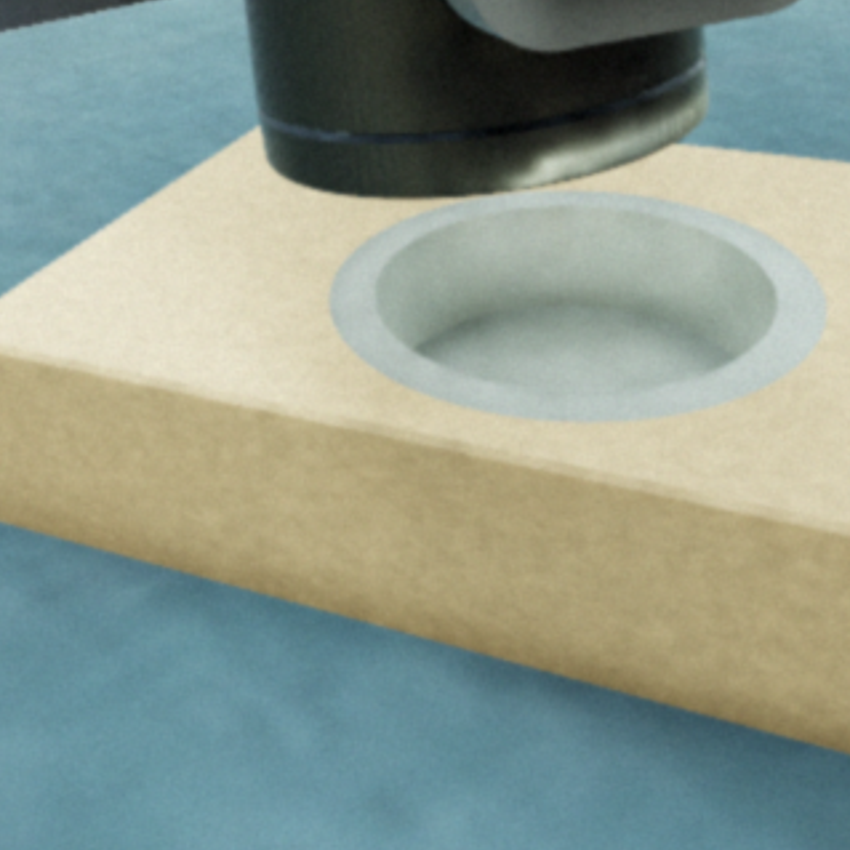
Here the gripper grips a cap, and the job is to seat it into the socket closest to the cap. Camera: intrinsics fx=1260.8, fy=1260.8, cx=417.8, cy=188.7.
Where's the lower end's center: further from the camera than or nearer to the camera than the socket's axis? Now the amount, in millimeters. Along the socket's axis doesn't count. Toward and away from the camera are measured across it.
Nearer, 17.7 mm
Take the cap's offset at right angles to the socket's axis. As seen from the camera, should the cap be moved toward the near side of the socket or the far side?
far
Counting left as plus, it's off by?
6.8 mm
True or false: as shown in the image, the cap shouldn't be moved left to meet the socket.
True
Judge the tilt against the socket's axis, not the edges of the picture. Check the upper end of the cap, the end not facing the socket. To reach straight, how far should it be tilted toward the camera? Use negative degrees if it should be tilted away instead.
4°
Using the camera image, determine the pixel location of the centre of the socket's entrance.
[572, 285]
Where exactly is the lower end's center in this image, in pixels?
[484, 125]
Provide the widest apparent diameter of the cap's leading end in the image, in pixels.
446 px
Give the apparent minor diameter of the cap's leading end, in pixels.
123 px
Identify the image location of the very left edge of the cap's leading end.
[270, 147]
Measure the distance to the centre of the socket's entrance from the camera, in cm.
11.3 cm
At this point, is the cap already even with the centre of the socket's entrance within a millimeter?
No
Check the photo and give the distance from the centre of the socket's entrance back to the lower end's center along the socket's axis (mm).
21.7 mm
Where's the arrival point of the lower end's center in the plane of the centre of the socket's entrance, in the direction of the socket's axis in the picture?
[489, 392]
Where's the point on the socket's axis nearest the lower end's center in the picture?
[575, 50]
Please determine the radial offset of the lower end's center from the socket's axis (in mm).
19.0 mm
